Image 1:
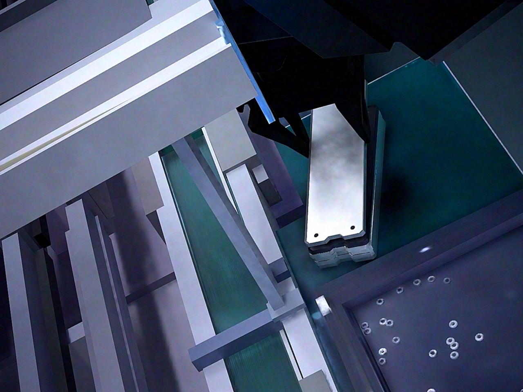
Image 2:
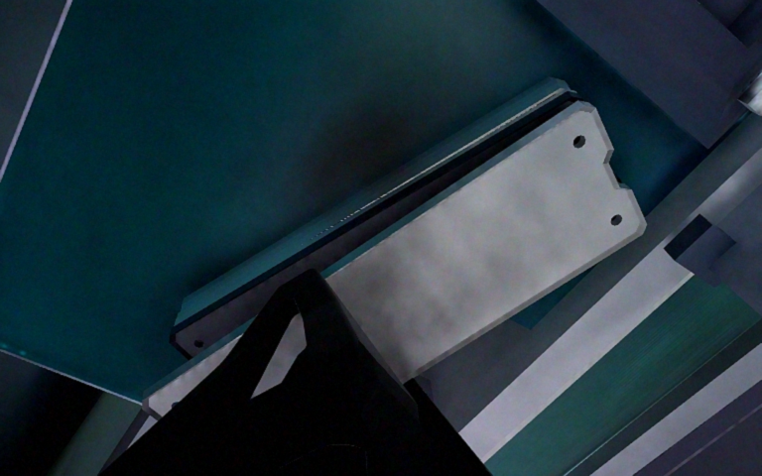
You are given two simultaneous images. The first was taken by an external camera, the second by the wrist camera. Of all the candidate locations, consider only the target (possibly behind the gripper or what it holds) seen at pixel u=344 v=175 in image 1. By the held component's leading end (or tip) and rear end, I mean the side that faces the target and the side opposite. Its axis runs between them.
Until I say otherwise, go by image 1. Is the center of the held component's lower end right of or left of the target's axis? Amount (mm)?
right, 1 mm
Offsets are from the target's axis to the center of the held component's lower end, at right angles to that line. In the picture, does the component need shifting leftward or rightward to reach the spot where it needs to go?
It needs shifting leftward.
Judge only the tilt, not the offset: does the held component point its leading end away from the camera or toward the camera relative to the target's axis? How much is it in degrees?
away, 7°
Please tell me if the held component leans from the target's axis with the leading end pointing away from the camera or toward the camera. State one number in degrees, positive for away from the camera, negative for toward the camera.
7
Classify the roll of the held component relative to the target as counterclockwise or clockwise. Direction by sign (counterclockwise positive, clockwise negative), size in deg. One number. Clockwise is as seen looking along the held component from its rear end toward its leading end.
0
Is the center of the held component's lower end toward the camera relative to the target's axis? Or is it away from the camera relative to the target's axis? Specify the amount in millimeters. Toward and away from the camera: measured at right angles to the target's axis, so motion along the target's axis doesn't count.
0 mm
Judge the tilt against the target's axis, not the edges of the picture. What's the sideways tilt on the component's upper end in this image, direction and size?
Left, 5°
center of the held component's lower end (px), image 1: [338, 160]
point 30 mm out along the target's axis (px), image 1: [332, 151]
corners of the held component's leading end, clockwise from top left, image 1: [313, 94], [367, 80], [365, 235], [306, 247]
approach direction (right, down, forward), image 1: [0.39, 0.67, 0.64]
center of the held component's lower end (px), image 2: [393, 308]
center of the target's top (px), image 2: [390, 279]
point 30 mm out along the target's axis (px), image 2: [396, 334]
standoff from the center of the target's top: 18 mm
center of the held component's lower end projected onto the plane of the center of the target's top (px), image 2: [390, 277]
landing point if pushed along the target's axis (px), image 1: [345, 175]
